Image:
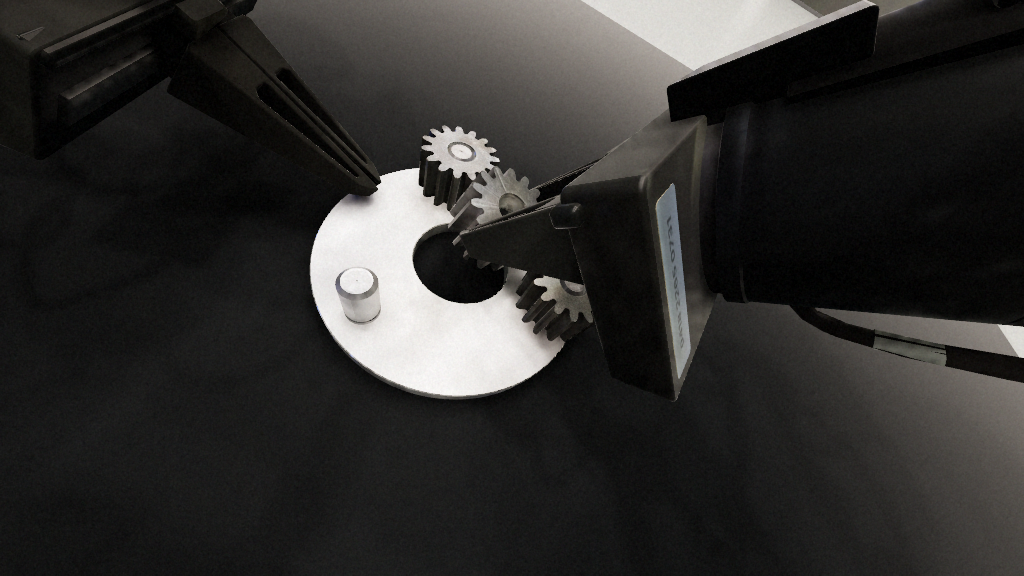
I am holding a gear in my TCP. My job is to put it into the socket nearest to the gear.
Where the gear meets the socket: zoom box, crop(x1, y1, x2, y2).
crop(380, 100, 620, 340)
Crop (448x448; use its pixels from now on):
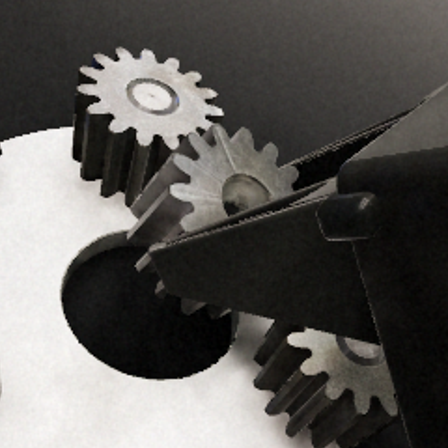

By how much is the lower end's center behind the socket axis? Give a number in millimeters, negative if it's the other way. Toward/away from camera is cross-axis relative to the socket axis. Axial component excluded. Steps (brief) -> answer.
Lower end at (199,245), socket at (154,299)
Gap along the axis ≈ 12.7 mm
Pushed straight in, it lands at (188,272)
Its miss has a component of 36.7 px away from the viewer
Scale that way ≈ 2.76 px/mm
Offset = 36.7 / 2.76 = 13.3 mm
=> 13.3

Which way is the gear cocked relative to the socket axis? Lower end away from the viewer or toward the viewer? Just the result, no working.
away
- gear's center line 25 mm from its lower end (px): (246,205)
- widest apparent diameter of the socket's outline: 181 px
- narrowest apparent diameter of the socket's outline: 145 px
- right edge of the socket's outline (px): (237,329)
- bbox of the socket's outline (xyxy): [61, 229, 238, 379]
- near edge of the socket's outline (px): (126,374)
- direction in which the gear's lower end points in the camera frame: [-0.53, 0.24, 0.81]
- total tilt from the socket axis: 18°
